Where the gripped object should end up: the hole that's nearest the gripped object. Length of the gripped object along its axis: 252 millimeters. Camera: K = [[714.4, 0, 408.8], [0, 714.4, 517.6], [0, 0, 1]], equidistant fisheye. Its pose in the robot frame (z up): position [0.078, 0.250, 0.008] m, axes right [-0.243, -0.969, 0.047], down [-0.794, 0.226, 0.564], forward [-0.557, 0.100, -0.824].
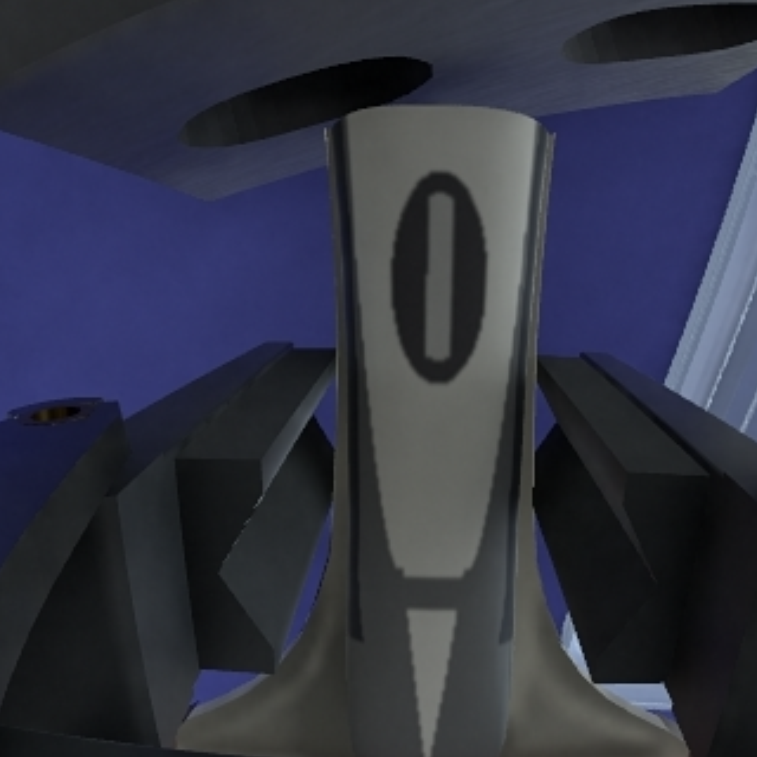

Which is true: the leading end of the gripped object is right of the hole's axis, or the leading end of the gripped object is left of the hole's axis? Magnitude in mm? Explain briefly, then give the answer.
Leading end at (439, 132), hole at (305, 103)
Gap along the axis ≈ 8.7 mm
Pushed straight in, it lands at (425, 82)
Its miss has a component of 122.1 px right
Scale that way ≈ 6.6 px/mm
Offset = 122.1 / 6.6 = 18.5 mm
Final answer: 18.5 mm right
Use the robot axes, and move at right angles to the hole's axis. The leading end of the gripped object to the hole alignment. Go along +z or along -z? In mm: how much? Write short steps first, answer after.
Move right ≈ -18.5 mm, along [0.00, -1.00, -0.01]
Move farther from the camera ≈ -5.5 mm, along [-0.29, 0.01, -0.96]
z: -18.5 × -0.01 + -5.5 × -0.96 = 5.5 mm
Final answer: 5.5 mm +z
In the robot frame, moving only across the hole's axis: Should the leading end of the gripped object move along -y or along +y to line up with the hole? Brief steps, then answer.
Move right ≈ -18.5 mm, along [0.00, -1.00, -0.01]
Move farther from the camera ≈ -5.5 mm, along [-0.29, 0.01, -0.96]
y: -18.5 × -1.0 + -5.5 × 0.01 = 18.4 mm
Final answer: +y
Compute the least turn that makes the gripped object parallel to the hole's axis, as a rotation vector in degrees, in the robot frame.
[4, -10, 14]
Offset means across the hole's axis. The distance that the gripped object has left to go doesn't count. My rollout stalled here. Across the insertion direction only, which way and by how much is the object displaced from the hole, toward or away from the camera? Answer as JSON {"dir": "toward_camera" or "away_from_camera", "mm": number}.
{"dir": "away_from_camera", "mm": 5.5}
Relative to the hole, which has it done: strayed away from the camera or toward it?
away
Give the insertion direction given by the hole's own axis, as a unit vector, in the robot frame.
[0.96, 0.00, -0.29]
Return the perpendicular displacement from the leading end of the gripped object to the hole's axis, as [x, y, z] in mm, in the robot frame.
[1.6, 18.4, 5.4]
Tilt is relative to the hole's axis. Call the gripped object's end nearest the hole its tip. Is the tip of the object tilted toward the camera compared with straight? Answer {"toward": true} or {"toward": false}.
{"toward": false}
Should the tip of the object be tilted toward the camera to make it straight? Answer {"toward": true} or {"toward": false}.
{"toward": true}
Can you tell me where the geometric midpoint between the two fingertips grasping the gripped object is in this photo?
(435, 417)
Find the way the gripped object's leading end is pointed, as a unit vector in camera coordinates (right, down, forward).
[0.02, -0.99, -0.15]
